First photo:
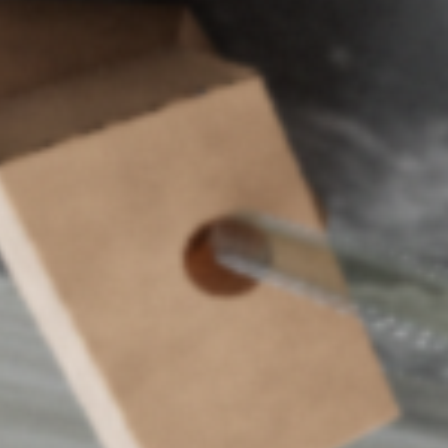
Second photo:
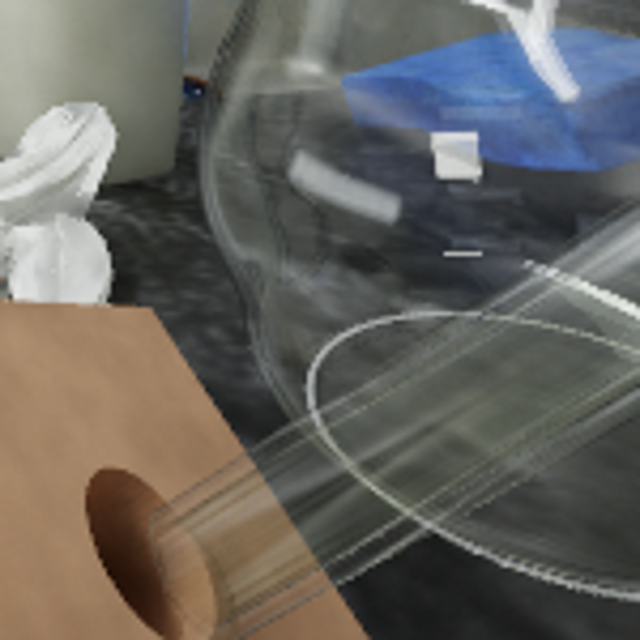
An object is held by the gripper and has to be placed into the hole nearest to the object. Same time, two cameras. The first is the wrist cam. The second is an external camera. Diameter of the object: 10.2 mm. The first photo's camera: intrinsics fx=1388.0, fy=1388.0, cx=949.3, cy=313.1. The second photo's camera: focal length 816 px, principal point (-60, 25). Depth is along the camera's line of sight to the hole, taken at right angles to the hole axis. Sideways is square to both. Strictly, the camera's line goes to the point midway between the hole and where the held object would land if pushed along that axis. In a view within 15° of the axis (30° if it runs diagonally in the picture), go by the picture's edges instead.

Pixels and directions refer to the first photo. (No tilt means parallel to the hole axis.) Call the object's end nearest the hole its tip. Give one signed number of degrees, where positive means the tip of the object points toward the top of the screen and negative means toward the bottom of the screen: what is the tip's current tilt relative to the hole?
-4

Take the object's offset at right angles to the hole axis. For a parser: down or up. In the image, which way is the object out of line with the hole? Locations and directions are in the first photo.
up

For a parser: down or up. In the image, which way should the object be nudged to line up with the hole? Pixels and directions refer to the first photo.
down

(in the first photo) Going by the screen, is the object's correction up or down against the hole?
The correction is down on the screen.
